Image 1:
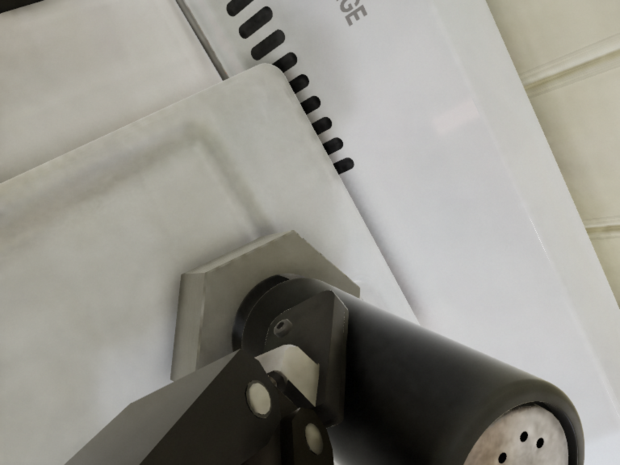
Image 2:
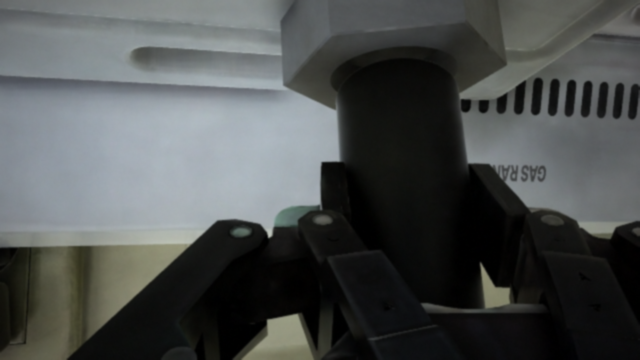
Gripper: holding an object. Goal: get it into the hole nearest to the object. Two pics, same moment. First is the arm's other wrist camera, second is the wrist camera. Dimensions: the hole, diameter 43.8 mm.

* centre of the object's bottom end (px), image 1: [296, 334]
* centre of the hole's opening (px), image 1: [287, 333]
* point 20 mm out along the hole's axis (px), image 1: [318, 338]
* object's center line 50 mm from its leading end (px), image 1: [376, 393]
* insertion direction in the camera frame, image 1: [-0.55, 0.10, 0.83]
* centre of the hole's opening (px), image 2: [393, 76]
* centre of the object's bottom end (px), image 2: [396, 94]
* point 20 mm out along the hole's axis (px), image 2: [398, 132]
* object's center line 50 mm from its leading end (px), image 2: [407, 231]
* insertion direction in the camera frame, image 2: [-0.06, -0.97, 0.23]
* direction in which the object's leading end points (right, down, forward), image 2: [-0.01, -0.89, 0.46]
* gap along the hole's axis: 6.5 mm
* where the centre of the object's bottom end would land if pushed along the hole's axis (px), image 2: [394, 76]
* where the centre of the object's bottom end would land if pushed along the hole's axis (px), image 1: [287, 332]
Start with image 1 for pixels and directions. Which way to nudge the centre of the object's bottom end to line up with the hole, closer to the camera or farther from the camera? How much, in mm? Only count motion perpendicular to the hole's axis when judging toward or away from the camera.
farther, 0.2 mm
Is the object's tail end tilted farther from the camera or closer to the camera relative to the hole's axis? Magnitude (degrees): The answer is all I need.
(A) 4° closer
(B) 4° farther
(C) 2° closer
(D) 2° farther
A
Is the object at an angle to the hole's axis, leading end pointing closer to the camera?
no
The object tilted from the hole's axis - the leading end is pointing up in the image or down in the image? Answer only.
up
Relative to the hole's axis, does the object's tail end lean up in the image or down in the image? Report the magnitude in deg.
down, 13°
